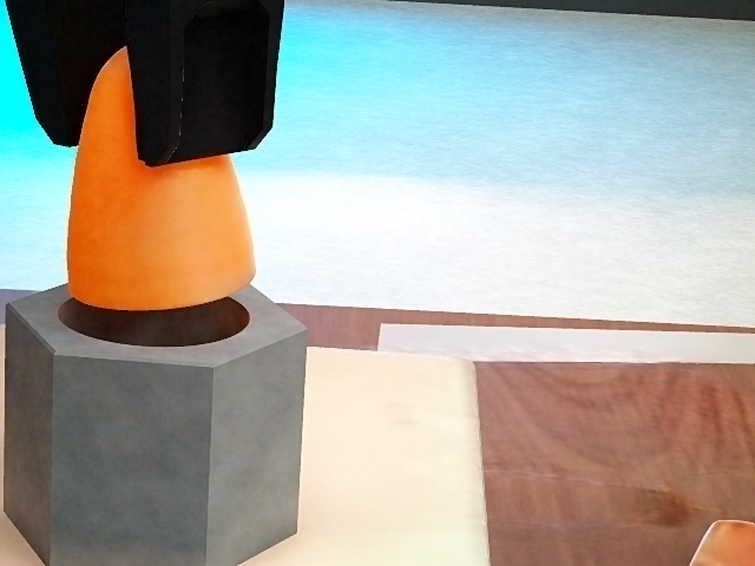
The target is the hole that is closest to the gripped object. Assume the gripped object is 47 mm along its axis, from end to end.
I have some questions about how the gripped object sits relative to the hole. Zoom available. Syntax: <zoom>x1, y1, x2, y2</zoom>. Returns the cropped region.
<zoom>0, 20, 430, 450</zoom>
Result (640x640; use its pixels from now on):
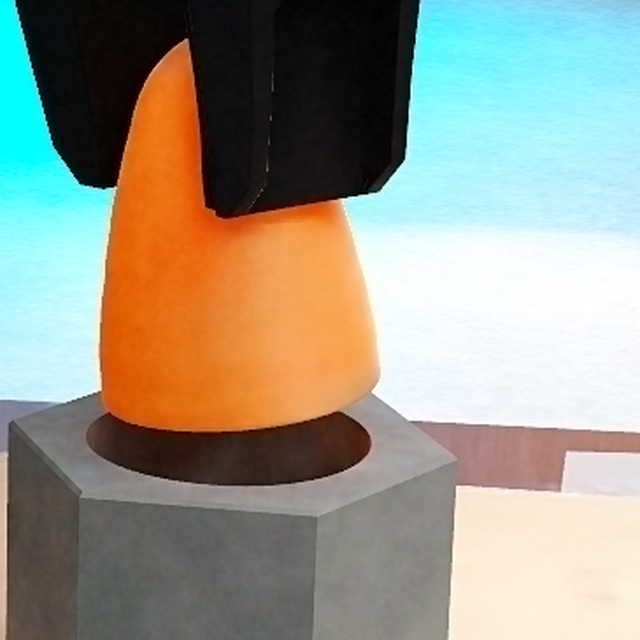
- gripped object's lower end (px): (244, 390)
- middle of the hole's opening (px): (232, 437)
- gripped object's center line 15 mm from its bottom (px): (234, 278)
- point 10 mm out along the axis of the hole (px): (234, 363)
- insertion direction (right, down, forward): [-0.06, 0.95, 0.30]
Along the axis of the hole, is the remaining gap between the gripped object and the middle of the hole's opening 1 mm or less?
no
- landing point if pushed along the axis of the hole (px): (243, 438)
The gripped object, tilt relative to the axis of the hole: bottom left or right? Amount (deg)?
7 degrees right
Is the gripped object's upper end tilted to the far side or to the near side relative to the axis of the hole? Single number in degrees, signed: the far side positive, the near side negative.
1
